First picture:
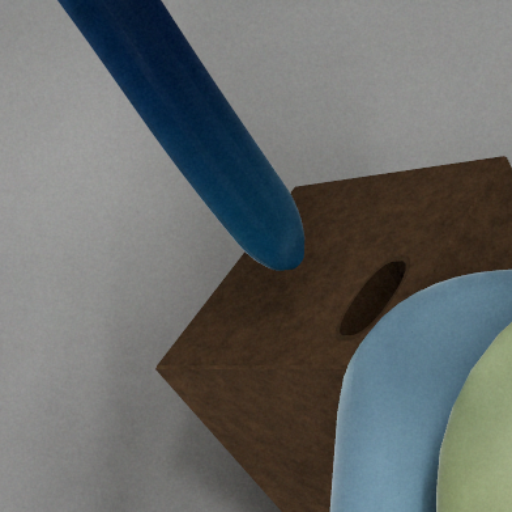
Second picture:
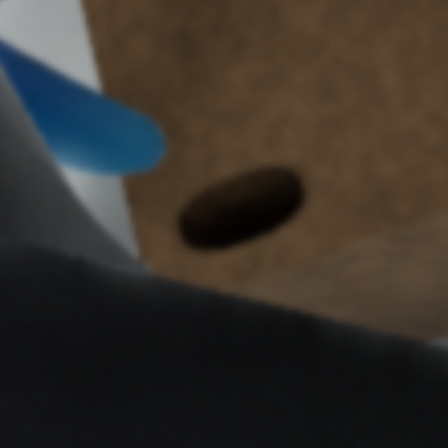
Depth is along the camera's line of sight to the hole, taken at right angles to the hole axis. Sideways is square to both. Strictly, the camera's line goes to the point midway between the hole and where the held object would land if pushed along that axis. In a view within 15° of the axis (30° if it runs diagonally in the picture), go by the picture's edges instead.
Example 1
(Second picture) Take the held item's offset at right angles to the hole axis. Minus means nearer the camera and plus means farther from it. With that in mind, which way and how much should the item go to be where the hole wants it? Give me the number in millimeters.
-6.5 mm
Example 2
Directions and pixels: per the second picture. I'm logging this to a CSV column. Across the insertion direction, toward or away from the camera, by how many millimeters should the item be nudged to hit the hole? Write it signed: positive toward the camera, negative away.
6.5
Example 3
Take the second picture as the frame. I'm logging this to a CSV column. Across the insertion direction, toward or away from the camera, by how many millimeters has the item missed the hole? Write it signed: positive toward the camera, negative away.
-6.5
